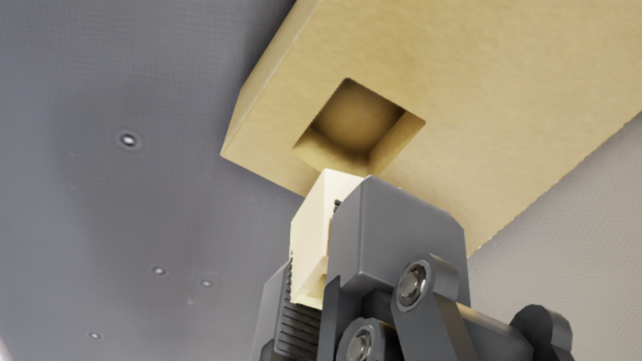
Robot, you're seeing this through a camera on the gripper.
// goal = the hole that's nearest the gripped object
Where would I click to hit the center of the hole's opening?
x=354, y=139
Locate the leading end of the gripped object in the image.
x=343, y=207
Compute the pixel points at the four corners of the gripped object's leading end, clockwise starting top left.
x=324, y=167, x=402, y=188, x=360, y=242, x=289, y=225
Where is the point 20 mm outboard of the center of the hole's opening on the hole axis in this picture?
x=347, y=227
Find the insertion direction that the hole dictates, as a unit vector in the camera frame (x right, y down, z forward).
[0.09, -0.66, 0.74]
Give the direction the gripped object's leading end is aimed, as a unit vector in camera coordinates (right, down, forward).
[0.01, -0.77, 0.63]
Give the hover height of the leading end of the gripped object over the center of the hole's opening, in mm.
7.1
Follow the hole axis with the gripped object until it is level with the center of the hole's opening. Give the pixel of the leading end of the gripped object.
x=346, y=178
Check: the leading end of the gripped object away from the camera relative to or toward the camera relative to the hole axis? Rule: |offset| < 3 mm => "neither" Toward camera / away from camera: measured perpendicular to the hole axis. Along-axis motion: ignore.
away
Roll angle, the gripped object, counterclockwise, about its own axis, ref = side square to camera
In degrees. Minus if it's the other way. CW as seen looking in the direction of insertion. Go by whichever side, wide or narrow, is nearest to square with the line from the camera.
-23
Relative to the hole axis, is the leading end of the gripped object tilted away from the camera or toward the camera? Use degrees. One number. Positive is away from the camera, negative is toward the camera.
-9
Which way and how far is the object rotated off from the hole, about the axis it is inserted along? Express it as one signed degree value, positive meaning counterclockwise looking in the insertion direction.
+9°
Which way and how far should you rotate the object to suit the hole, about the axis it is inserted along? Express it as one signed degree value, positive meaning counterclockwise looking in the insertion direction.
-9°
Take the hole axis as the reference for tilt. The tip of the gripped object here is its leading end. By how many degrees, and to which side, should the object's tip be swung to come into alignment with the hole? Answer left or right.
5 degrees, right
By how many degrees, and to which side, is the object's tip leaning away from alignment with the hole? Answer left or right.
5 degrees, left
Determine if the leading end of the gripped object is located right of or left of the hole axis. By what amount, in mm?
0.8 mm left
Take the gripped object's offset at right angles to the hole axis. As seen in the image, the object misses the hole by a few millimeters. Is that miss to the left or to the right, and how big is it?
To the left, 0.8 mm
